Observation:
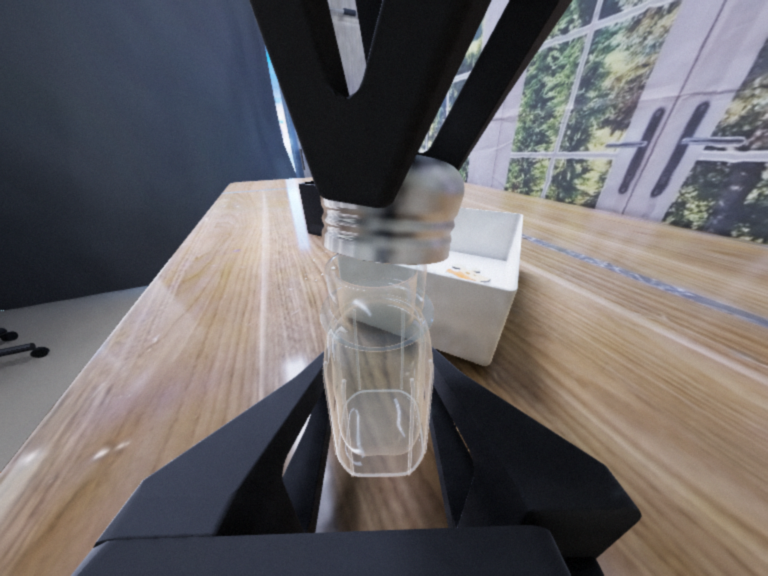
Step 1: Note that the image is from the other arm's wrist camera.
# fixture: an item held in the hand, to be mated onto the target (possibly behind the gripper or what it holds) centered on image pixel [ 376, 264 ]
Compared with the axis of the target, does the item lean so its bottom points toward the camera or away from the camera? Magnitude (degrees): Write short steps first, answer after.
If it were straight, the item would be seen about 67° from end-on
It's seen about 78° from end-on
Its upper end leans 78 - 67 = 11° away from the camera, so its bottom points toward the camera
Answer: 11° toward
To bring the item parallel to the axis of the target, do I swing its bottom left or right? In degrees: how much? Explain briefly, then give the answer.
Bottom at (385, 246)
10 mm back along its center line: (389, 207)
If it were straight, that would be at (385, 208)
The difference has a component of 4.6 px right
At about 4.01 px/mm, that's 4.6 / 4.01 = 1.1 mm
Its upper end leans asin(1.1 / 10) = 6° that way, so its bottom points left
Answer: 6° right
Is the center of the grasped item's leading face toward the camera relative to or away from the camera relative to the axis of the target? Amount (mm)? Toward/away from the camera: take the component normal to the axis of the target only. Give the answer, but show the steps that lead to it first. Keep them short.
Bottom at (385, 246), target at (376, 264)
Gap along the axis ≈ 6.8 mm
Pushed straight on, it lands at (385, 269)
Its miss has a component of 5.0 px toward the camera
Scale that way ≈ 1.6 px/mm
Offset = 5.0 / 1.6 = 3.1 mm
Answer: 3.1 mm toward
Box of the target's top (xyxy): [324, 244, 426, 292]
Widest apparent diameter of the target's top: 102 px
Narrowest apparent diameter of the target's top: 48 px
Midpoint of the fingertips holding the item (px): (390, 206)
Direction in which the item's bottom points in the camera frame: [-0.10, 0.92, 0.37]
